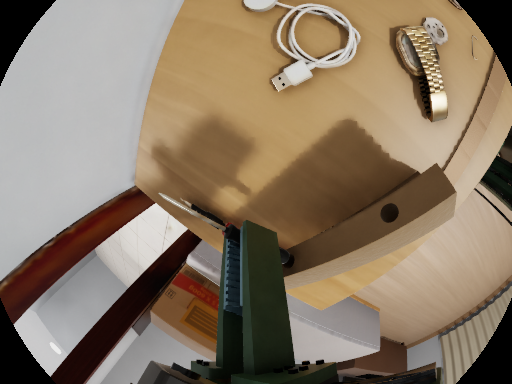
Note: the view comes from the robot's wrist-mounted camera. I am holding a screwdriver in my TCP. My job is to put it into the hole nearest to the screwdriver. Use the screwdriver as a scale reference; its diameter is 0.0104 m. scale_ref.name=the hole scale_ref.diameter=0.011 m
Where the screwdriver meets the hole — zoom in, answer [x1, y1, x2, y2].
[240, 210, 340, 310]
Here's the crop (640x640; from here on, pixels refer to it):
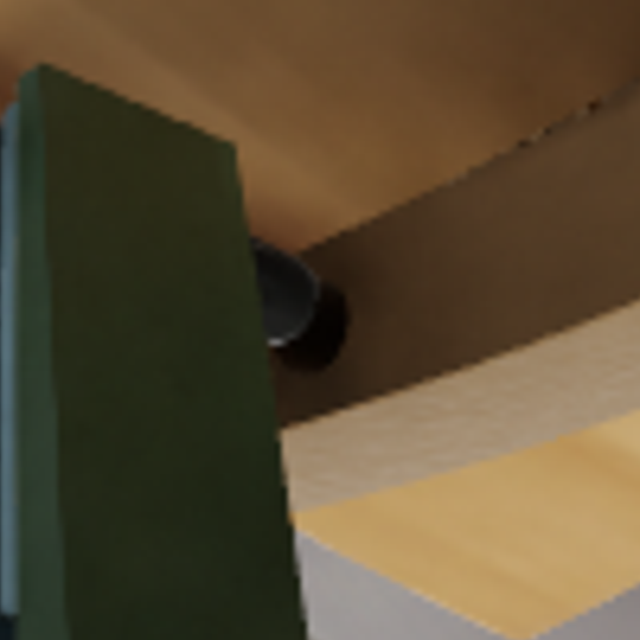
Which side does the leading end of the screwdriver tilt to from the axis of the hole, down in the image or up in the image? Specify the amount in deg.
6° down
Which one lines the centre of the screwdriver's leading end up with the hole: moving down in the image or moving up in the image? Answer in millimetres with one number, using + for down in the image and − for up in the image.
+1.7
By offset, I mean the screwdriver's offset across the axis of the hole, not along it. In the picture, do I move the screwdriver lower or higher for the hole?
Move it lower in the picture.
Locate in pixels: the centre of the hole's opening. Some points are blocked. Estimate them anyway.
(310, 327)
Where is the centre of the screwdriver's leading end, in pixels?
(293, 306)
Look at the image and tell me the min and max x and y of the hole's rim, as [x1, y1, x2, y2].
[274, 279, 349, 375]
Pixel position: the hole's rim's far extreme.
(277, 317)
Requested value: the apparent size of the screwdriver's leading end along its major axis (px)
85
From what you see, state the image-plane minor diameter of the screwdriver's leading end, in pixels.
55
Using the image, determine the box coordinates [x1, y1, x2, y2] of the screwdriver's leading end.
[262, 266, 324, 346]
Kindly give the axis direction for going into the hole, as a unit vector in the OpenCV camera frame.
[0.77, 0.41, 0.49]
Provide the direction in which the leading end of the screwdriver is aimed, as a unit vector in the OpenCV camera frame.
[0.78, 0.49, 0.40]
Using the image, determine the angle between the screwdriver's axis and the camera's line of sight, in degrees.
49
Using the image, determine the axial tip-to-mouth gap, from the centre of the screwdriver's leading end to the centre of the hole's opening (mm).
3.3
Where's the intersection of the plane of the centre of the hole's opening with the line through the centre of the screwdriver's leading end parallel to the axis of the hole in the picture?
(313, 312)
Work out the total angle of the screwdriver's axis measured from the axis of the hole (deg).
7
